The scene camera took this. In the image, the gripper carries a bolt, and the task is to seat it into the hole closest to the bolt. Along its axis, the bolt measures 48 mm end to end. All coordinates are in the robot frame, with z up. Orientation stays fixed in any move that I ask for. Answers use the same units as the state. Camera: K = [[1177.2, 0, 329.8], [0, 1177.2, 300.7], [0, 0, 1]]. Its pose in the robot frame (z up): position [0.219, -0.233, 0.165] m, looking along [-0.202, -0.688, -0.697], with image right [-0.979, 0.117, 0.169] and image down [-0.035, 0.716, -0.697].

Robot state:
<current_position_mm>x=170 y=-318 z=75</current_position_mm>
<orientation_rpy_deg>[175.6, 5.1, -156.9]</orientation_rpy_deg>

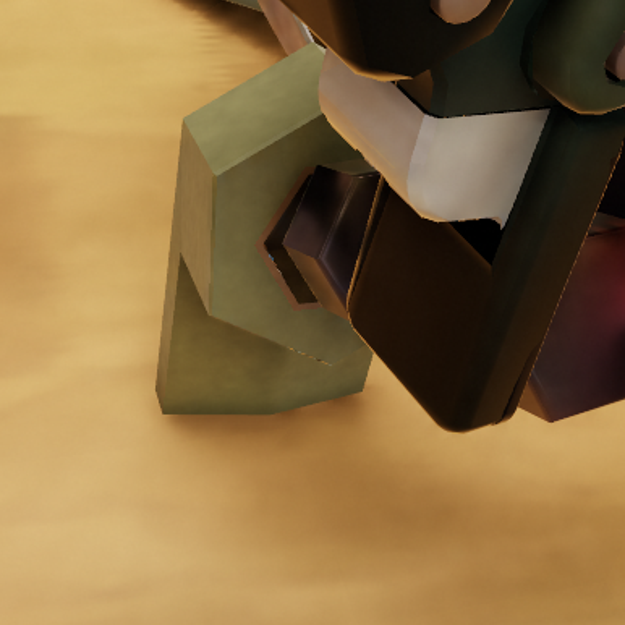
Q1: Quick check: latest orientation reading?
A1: [175.6, 5.1, -156.9]
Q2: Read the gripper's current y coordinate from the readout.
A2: -318
